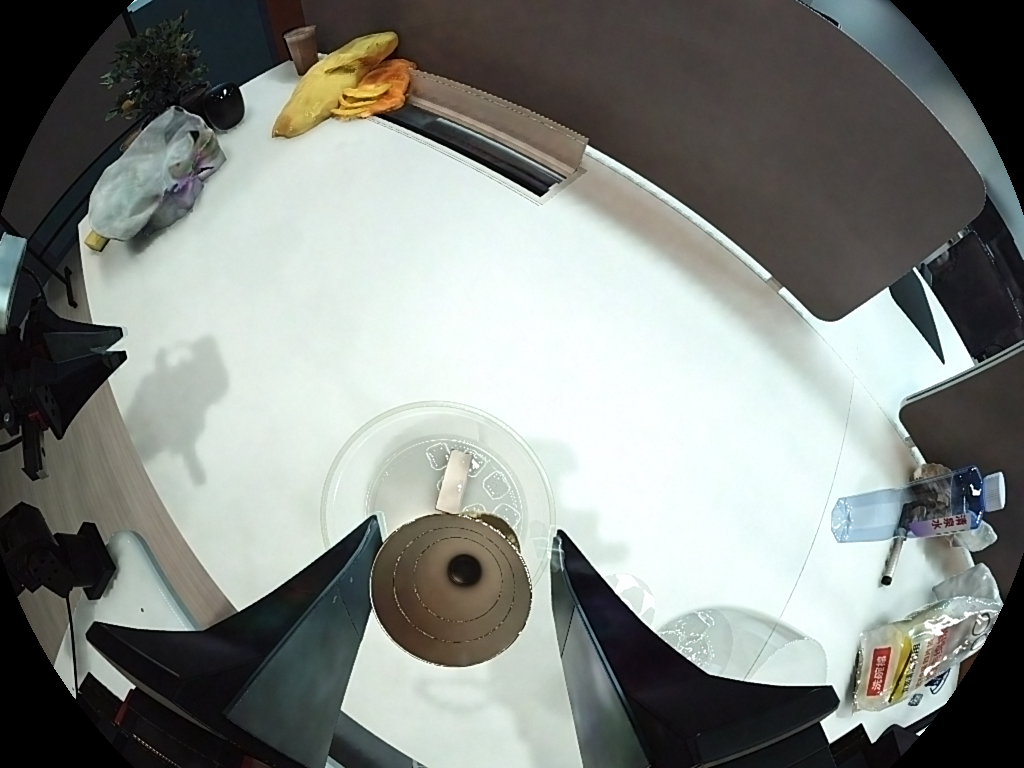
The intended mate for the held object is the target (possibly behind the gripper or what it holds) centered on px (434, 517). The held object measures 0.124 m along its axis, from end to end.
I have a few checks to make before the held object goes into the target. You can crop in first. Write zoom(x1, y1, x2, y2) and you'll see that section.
zoom(170, 230, 660, 720)
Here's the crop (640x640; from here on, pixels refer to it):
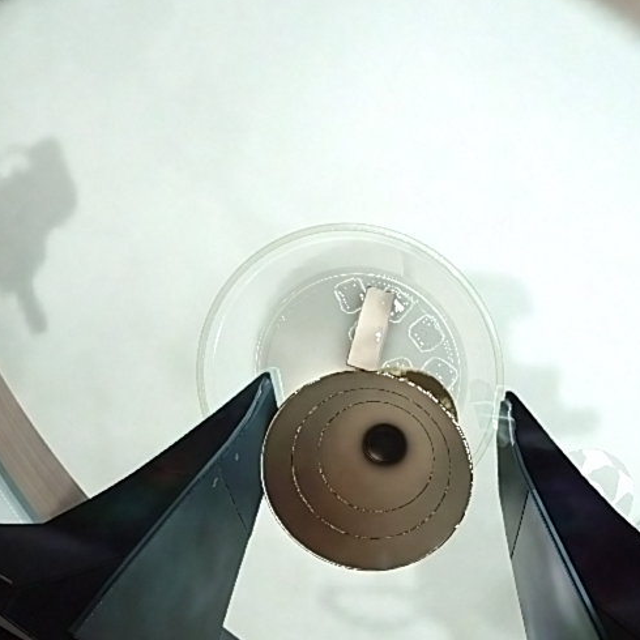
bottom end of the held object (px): [399, 422]
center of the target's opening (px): [345, 375]
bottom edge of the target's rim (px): [345, 520]
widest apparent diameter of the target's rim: 296 px
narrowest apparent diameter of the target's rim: 286 px
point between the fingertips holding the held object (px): [371, 403]
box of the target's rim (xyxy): [203, 230, 495, 519]
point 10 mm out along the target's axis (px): [343, 376]
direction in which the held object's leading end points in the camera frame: [-0.04, 0.36, 0.93]
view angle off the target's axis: 5.9°

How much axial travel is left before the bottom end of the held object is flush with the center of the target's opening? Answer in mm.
Unclear when looking along the axis: about 0 to 14 mm. A look from the side would help.
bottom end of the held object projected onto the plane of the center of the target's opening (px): [399, 420]
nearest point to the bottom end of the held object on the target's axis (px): [342, 376]

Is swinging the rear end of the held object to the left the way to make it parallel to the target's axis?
no

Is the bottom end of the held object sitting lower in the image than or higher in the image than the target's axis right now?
lower

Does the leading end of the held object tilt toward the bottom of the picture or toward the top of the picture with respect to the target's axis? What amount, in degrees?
down, 1.3°

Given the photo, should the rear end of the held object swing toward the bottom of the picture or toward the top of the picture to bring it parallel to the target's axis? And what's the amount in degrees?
down, 1.3°
